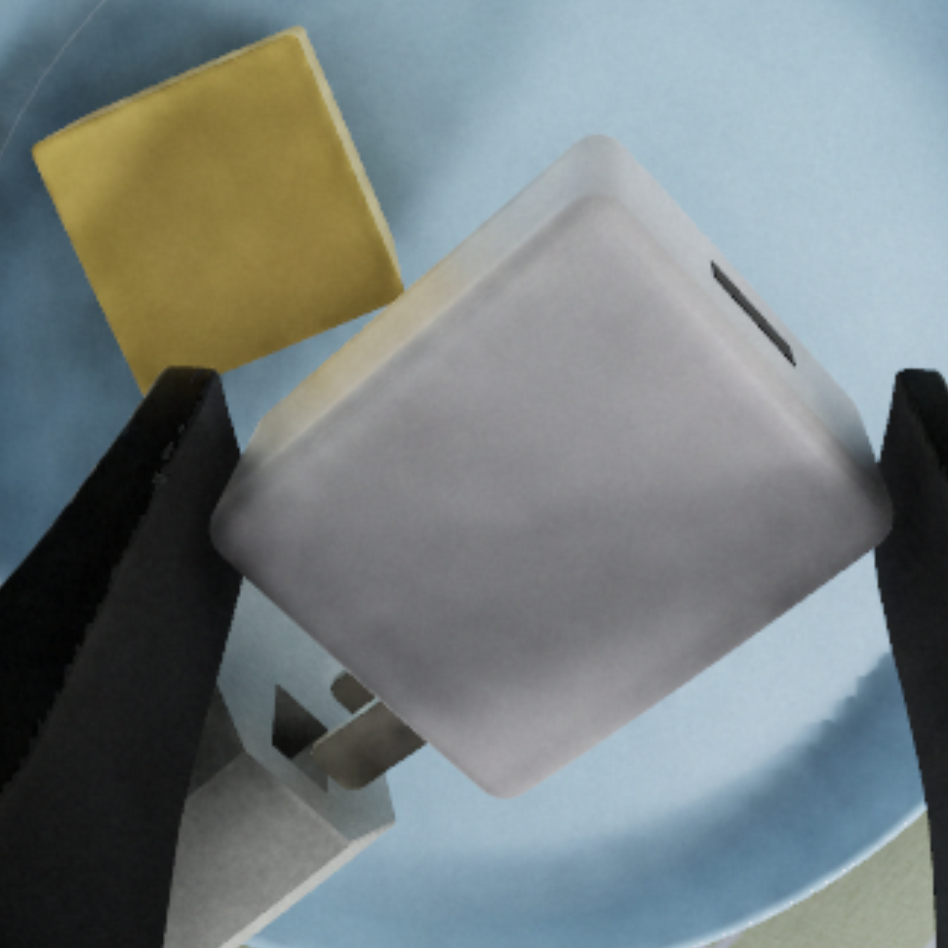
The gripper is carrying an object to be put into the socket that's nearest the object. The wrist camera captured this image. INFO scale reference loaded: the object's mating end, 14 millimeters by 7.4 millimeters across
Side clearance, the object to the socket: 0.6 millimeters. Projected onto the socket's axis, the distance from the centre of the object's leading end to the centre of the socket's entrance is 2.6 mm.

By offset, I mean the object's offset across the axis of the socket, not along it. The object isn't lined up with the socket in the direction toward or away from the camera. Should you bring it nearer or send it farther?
Nearer
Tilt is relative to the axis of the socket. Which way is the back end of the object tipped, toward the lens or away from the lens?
Toward the lens
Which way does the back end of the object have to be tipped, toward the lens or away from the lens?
Away from the lens
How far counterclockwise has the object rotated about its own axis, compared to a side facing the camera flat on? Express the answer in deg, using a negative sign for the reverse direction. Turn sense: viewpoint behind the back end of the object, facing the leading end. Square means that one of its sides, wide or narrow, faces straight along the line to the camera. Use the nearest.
+22.9
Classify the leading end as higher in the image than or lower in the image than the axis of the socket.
lower
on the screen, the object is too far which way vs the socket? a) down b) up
a
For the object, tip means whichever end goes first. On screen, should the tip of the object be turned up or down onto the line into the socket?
down
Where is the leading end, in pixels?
(338, 738)
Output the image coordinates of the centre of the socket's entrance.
(301, 736)
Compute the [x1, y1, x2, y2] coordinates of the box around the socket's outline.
[271, 682, 327, 793]
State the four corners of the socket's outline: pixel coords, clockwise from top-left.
(276, 682), (327, 729), (327, 793), (271, 744)
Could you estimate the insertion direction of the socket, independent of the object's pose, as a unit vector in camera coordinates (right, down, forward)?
[-0.74, 0.67, 0.08]
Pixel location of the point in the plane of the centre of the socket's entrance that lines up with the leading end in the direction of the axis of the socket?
(321, 751)
